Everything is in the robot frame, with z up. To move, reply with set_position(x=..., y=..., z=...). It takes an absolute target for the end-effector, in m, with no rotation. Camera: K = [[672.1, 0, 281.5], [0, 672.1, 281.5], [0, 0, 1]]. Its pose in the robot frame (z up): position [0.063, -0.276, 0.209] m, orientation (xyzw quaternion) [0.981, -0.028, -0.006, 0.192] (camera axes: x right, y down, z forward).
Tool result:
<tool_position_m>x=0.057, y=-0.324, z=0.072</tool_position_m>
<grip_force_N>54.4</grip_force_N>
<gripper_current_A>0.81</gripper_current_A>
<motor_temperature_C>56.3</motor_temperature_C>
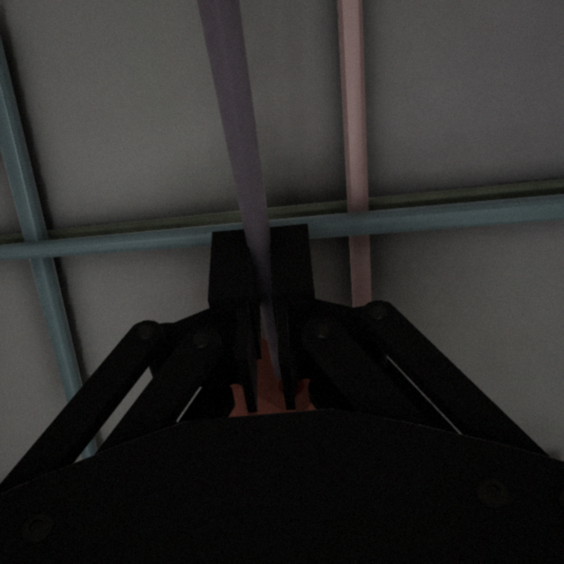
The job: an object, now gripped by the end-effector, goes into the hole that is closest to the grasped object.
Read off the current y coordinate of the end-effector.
-0.324 m
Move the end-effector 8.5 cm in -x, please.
set_position(x=-0.028, y=-0.324, z=0.072)
